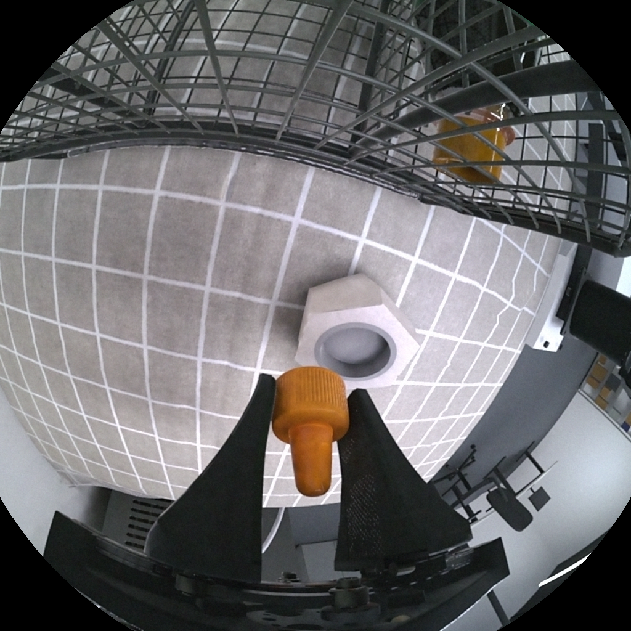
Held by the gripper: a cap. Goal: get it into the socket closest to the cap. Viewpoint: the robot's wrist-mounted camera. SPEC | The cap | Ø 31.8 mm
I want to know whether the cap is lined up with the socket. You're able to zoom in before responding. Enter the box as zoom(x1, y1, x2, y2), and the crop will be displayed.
zoom(180, 190, 520, 530)
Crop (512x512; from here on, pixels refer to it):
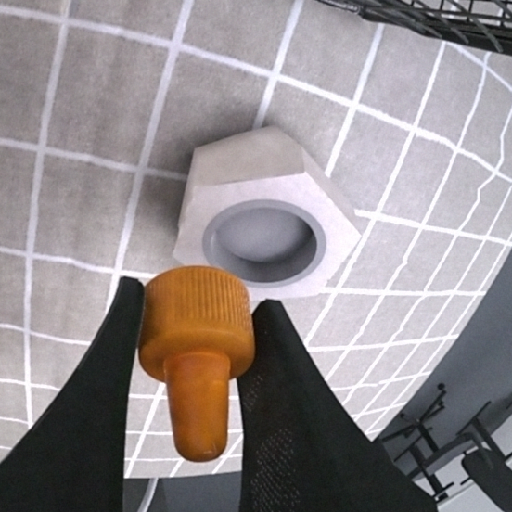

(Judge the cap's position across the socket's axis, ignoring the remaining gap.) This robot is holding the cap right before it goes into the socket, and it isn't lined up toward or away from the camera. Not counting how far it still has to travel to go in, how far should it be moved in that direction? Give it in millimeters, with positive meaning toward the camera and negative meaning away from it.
-6.0 mm

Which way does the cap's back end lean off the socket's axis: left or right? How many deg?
Right, 11 degrees

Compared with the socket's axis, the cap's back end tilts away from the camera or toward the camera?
Toward

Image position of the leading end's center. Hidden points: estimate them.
(193, 304)

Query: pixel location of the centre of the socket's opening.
(264, 248)

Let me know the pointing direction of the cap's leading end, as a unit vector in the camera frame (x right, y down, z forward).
[-0.06, -0.52, 0.85]

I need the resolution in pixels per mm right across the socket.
2.8

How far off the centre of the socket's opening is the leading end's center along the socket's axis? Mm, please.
31.4 mm

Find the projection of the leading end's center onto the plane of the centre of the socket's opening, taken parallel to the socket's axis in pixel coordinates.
(208, 230)

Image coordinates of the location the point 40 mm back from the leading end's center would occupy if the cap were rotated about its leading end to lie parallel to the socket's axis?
(167, 438)

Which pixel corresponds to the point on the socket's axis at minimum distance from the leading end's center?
(261, 323)
